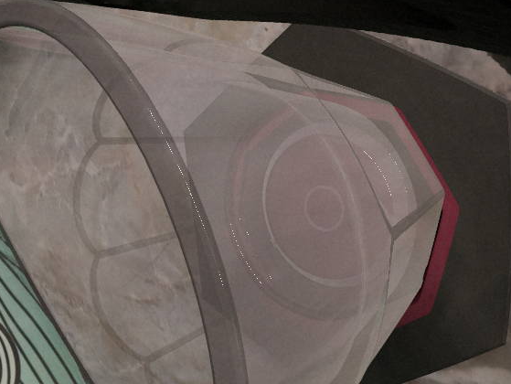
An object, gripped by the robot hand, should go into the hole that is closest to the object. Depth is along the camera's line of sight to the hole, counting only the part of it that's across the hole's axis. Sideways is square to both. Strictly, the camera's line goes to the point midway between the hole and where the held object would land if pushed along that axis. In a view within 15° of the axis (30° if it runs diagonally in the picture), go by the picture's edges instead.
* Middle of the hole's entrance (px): (327, 223)
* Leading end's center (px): (330, 206)
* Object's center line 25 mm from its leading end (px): (279, 223)
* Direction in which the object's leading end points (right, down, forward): [0.71, -0.17, 0.68]
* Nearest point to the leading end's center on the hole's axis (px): (317, 227)
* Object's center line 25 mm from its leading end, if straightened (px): (283, 225)
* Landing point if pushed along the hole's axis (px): (340, 202)
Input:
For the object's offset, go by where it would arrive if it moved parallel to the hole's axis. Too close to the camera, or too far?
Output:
Too close.
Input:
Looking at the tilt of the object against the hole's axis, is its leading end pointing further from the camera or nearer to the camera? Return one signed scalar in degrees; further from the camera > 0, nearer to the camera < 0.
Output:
-1.5
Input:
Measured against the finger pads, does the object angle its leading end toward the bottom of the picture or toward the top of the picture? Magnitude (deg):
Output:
0.6 degrees down
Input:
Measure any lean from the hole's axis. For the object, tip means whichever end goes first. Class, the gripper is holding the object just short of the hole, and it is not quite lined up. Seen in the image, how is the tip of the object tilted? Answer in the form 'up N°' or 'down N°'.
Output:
down 2.0°
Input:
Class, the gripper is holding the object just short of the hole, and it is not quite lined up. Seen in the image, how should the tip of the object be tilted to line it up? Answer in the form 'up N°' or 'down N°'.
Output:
up 2.0°
